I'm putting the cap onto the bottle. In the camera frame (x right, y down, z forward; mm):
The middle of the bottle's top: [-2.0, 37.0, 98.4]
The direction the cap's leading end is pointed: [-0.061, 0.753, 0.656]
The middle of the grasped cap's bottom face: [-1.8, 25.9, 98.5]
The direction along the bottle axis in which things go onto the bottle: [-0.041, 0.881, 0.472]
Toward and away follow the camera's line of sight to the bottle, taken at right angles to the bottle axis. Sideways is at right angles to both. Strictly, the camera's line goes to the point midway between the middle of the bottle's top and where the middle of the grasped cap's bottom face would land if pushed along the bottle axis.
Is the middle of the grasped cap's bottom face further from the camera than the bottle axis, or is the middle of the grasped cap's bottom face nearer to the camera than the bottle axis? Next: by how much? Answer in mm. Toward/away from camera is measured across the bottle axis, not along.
further, 5.3 mm
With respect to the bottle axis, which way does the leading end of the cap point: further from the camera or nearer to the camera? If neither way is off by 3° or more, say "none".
further
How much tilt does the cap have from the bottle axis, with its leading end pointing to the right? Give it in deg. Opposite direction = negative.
-1
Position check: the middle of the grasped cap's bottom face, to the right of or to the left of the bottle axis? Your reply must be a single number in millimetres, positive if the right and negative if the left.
-0.3
